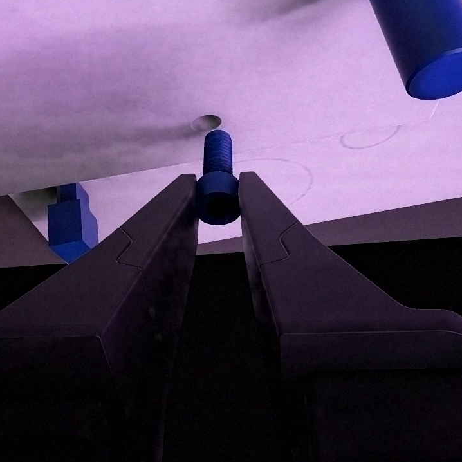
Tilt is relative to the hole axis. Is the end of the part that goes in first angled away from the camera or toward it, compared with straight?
away
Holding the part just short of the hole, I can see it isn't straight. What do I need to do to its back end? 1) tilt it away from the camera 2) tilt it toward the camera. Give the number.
1
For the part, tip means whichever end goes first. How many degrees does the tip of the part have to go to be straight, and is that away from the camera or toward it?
21°, toward the camera
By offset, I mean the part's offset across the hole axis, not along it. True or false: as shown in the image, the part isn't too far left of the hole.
True
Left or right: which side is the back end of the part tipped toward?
Left
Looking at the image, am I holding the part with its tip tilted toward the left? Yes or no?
No
